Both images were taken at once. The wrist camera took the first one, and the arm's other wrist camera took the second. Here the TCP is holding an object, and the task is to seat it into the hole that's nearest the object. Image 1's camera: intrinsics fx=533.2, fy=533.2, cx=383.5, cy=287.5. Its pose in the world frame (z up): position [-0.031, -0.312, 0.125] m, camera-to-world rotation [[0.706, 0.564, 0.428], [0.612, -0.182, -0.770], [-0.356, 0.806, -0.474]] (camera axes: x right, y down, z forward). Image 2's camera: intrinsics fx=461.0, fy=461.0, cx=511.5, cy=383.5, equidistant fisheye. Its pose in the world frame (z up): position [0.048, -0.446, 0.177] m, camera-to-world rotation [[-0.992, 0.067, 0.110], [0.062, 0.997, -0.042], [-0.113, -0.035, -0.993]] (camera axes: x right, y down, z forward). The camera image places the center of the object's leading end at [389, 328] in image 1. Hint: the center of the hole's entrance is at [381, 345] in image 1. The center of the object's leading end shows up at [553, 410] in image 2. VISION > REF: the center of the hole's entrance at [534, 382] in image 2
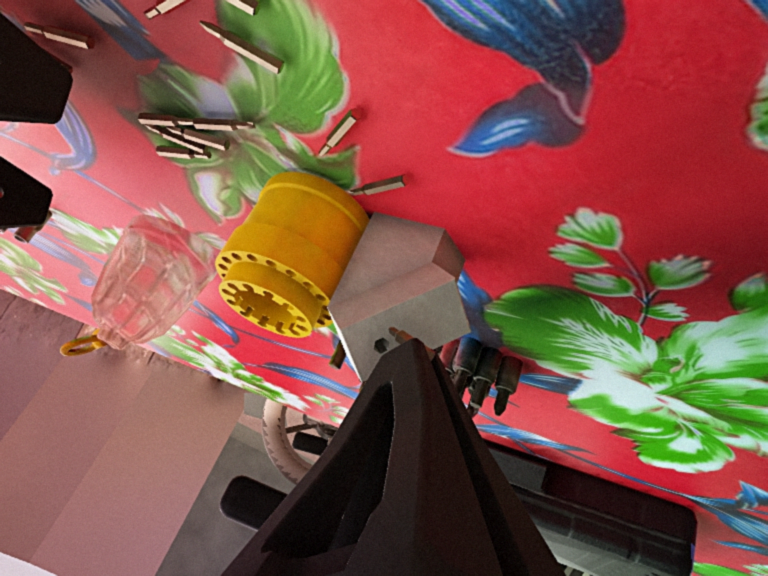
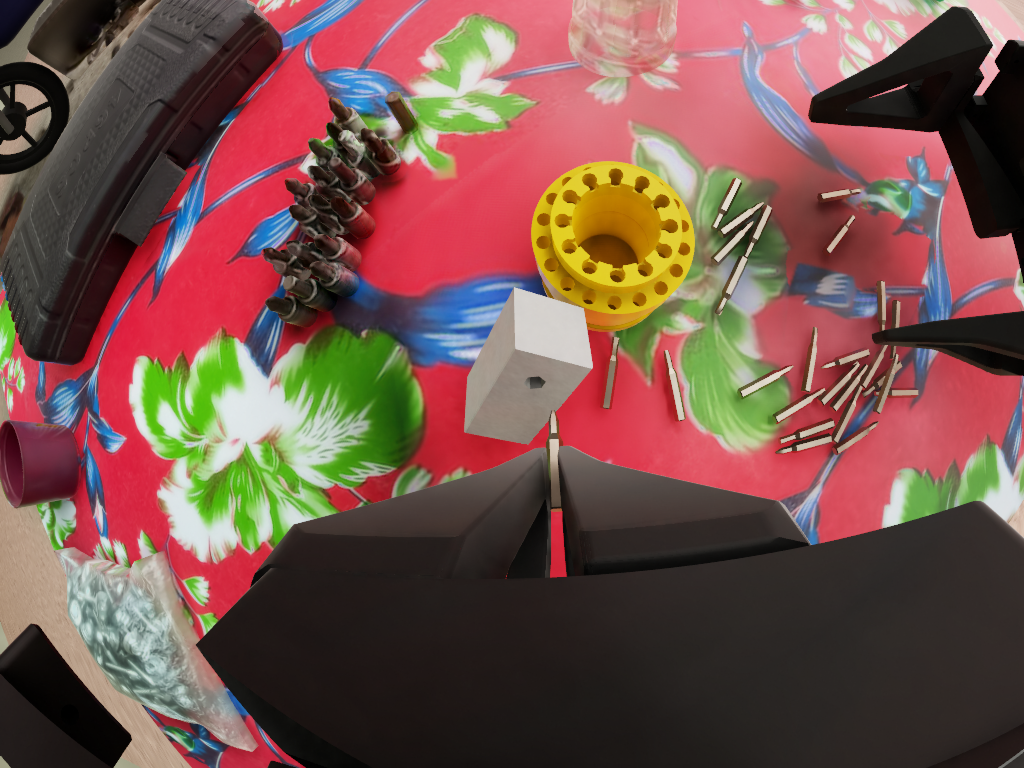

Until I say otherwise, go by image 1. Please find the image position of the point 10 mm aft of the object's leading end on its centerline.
[402, 338]
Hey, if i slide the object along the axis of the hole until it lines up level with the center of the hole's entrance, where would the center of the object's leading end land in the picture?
[385, 323]
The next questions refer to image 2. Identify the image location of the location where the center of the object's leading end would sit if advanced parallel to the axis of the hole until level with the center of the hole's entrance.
[552, 396]
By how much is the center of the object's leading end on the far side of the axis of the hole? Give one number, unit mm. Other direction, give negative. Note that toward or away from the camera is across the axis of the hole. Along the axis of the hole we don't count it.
6.5
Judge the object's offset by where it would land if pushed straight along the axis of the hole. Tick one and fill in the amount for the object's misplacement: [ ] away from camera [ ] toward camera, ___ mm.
Away from camera, 6.5 mm
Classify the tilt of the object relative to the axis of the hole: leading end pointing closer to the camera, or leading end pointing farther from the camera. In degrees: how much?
closer, 7°
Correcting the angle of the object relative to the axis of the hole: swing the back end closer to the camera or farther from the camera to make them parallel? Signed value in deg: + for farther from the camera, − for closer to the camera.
-7
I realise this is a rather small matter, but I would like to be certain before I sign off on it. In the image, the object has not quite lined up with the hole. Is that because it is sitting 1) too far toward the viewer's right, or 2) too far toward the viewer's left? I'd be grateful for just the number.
1
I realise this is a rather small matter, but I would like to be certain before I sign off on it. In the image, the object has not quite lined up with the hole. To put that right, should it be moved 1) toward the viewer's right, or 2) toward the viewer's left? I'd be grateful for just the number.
2
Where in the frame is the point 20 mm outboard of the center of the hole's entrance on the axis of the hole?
[537, 450]
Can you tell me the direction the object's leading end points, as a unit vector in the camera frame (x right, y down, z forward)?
[0.00, -0.87, 0.49]
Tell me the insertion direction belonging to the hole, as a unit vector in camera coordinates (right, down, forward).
[-0.01, -0.80, 0.60]
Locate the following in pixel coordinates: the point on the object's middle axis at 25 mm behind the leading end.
[556, 502]
